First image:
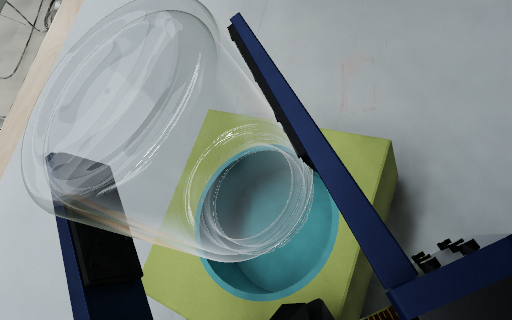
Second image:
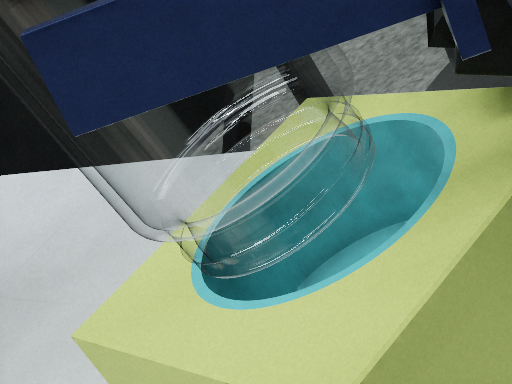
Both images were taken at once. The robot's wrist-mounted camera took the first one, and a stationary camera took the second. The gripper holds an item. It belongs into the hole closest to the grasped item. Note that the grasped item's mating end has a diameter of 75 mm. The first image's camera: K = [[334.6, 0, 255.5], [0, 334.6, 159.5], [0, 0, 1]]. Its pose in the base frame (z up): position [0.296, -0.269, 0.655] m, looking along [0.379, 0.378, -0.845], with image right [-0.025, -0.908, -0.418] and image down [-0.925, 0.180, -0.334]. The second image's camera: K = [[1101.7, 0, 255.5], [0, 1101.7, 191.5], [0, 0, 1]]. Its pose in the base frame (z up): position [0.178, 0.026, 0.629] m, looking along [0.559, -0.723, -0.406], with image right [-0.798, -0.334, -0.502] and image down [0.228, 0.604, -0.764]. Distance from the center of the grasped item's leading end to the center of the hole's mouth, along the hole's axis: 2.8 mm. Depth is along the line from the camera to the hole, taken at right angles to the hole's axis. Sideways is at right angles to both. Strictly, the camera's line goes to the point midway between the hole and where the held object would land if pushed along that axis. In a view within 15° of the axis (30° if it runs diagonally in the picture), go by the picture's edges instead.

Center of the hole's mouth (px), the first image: [260, 216]
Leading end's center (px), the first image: [259, 196]
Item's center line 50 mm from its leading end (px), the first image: [206, 159]
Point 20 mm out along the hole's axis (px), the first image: [243, 208]
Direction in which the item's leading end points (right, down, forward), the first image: [0.45, 0.40, 0.80]
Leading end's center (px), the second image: [285, 202]
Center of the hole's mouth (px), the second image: [318, 204]
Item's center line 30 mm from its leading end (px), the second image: [223, 123]
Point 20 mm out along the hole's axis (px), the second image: [282, 148]
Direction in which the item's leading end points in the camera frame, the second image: [0.58, 0.72, 0.38]
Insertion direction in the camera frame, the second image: [0.50, 0.76, 0.41]
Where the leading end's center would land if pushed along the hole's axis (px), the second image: [290, 210]
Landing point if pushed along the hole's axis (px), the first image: [261, 198]
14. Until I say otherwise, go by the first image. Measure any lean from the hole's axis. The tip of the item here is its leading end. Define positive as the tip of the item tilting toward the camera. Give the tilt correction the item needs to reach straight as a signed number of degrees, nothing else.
-4
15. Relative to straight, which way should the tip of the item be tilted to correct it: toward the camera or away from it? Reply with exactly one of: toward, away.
away
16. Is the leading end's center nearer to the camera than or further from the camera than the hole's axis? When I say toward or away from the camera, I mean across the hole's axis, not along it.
Further
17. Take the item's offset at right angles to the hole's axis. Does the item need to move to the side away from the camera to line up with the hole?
No
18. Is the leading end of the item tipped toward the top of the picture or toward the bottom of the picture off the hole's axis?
Down
